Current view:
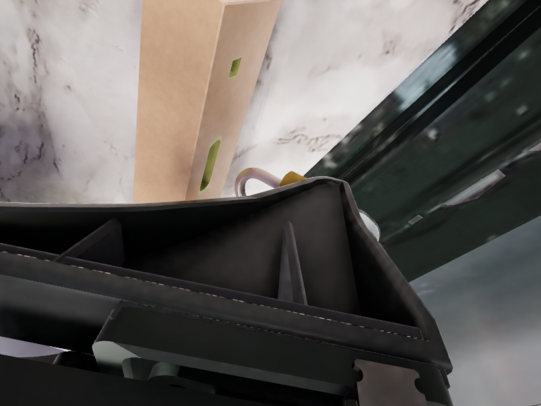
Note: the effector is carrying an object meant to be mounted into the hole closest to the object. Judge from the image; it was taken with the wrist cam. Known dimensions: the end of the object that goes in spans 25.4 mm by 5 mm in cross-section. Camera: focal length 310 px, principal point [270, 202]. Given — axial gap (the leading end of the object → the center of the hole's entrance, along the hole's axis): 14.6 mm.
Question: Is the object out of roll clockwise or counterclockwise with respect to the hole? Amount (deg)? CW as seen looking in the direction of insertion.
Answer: Clockwise, 3°

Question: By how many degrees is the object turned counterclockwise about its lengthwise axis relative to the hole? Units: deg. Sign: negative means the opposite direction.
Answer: -3

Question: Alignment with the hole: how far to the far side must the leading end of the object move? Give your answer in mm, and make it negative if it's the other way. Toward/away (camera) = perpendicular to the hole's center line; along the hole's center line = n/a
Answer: 0.0

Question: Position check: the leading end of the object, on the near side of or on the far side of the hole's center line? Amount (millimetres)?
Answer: 0.0 mm

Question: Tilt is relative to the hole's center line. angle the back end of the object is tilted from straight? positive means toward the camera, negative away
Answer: +14°

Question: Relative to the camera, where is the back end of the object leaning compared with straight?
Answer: Toward the camera

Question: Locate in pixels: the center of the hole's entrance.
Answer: [209, 166]

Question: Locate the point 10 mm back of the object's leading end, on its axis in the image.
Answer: [252, 191]

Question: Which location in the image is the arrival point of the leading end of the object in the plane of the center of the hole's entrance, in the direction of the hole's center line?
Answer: [209, 166]

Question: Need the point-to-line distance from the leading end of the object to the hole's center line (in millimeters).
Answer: 0.2 mm
